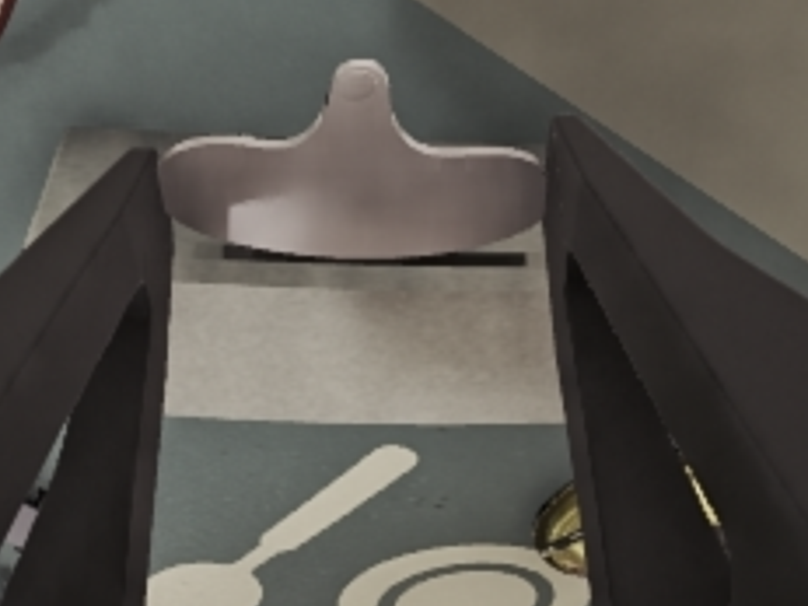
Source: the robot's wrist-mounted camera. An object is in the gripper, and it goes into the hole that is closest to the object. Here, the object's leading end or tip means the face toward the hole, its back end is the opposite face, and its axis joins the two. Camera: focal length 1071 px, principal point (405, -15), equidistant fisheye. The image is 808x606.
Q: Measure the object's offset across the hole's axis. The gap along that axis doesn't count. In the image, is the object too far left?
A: Yes
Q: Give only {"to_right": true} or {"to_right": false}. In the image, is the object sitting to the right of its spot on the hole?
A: {"to_right": false}
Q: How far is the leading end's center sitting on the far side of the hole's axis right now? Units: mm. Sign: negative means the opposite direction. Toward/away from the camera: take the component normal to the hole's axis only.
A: -25
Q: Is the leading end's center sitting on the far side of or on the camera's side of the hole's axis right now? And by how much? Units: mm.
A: Camera's side, 25 mm
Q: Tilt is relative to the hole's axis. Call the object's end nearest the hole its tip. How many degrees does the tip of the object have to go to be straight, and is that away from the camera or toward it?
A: 3°, toward the camera
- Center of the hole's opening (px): (375, 258)
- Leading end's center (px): (346, 254)
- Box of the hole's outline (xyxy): [220, 245, 528, 267]
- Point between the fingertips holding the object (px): (353, 175)
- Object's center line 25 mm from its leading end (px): (359, 81)
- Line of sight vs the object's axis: 43 degrees
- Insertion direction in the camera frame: [-0.07, 0.87, 0.48]
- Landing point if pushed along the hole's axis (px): (340, 387)
